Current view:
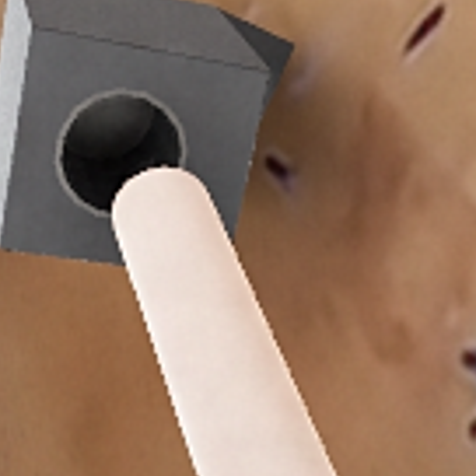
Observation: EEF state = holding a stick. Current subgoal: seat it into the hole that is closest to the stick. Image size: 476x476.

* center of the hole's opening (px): (121, 155)
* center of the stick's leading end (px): (161, 211)
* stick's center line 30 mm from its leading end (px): (228, 363)
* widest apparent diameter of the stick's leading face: 99 px
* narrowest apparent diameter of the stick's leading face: 86 px
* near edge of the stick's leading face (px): (143, 169)
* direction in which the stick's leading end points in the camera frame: [-0.32, -0.58, 0.75]
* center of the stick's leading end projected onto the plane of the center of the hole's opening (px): (141, 167)
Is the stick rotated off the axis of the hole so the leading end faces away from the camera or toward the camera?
toward
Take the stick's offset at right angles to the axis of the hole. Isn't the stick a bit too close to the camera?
No
